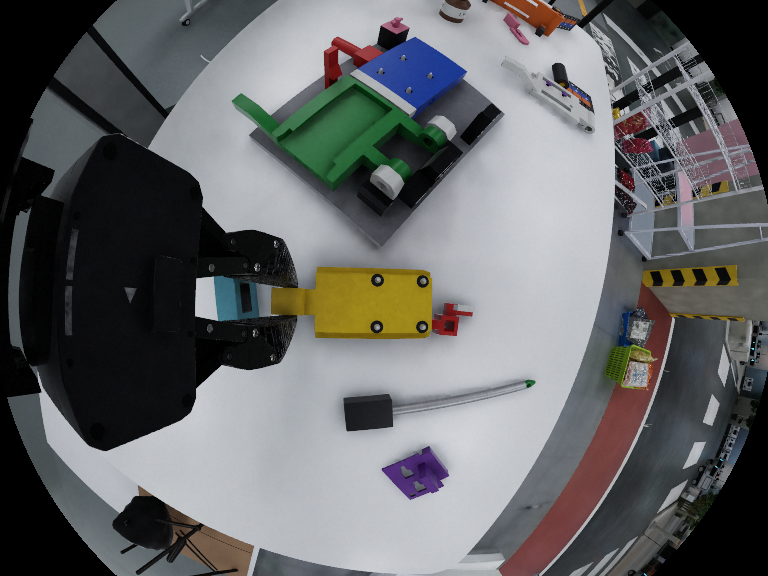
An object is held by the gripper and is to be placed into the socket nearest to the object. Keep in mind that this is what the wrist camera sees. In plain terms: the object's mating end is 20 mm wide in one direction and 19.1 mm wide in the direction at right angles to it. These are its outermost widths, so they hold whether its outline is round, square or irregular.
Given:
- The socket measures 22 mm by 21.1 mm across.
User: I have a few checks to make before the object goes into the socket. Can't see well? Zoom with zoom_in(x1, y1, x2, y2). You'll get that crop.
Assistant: zoom_in(210, 220, 390, 400)
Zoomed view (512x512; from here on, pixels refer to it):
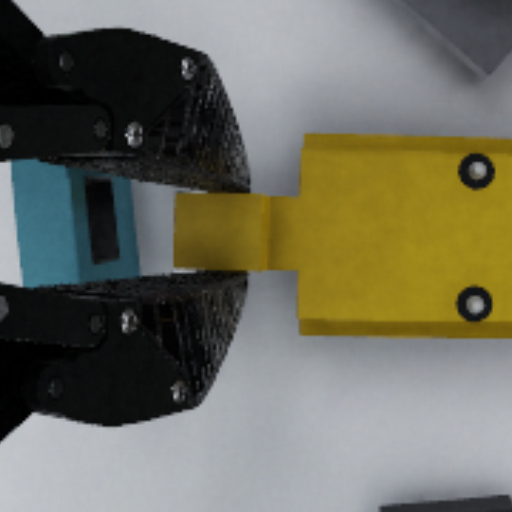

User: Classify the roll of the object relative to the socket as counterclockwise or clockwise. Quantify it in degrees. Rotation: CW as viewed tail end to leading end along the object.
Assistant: Clockwise, 3.0 deg

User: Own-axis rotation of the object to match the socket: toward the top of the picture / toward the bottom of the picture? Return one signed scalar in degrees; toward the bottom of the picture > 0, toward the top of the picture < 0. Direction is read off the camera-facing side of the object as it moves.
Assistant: 3.0

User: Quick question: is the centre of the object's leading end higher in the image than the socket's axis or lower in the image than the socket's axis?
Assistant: Lower

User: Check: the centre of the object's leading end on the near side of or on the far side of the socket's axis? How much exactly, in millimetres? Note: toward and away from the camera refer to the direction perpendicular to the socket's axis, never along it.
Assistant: Hard to tell from this view: somewhere between 5 mm to the near side and 6 mm to the far side. A closer look or another angle would help.

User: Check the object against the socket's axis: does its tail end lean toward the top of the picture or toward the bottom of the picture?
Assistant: Down

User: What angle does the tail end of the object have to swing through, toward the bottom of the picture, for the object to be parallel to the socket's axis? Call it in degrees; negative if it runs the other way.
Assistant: -7.3

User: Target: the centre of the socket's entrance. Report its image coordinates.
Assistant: (102, 219)

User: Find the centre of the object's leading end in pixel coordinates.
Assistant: (183, 230)

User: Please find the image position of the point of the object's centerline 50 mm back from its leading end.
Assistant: (364, 235)

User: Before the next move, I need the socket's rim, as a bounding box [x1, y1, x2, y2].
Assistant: [85, 178, 118, 261]

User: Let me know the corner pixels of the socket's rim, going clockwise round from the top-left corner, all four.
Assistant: (85, 178), (111, 180), (118, 256), (93, 261)

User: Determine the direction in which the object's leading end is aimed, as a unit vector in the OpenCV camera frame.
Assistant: [-0.99, -0.02, -0.12]

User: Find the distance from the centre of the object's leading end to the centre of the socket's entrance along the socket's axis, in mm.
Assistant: 24 mm

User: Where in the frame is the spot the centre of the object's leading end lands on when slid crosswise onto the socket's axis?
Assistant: (181, 210)

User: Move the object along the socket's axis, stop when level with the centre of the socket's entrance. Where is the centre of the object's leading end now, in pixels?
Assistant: (104, 238)
